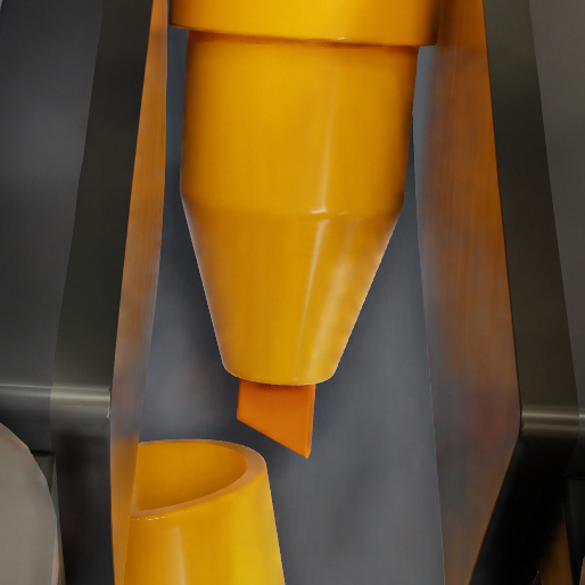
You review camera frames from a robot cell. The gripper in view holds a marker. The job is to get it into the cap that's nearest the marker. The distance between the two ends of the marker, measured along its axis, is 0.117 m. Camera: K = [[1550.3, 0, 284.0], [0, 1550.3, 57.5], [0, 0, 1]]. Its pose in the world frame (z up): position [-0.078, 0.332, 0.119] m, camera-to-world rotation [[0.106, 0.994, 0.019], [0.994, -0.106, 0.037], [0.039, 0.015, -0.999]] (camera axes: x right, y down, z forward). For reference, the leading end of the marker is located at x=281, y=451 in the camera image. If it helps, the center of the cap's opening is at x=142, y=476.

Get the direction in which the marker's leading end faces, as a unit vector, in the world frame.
[0.98, -0.18, -0.04]
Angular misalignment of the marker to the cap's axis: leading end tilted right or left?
left
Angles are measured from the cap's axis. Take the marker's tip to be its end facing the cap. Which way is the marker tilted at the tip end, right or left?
Left
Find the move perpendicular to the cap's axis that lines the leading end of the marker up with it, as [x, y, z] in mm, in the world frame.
[-0.1, -9.0, -3.1]
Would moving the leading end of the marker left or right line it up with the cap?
left
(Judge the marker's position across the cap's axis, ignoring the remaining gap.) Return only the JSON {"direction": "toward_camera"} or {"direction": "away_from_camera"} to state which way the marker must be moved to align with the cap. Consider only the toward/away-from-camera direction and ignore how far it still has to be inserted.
{"direction": "away_from_camera"}
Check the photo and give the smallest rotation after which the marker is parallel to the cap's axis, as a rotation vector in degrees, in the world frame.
[0, -1, 10]
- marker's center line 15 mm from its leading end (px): x=299, y=213
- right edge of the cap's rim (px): x=248, y=462
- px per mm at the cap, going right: 15.7
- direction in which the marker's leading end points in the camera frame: [-0.07, 1.00, 0.05]
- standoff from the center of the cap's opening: 0.15 cm
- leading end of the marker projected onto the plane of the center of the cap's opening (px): x=284, y=474
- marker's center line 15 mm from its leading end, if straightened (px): x=256, y=214
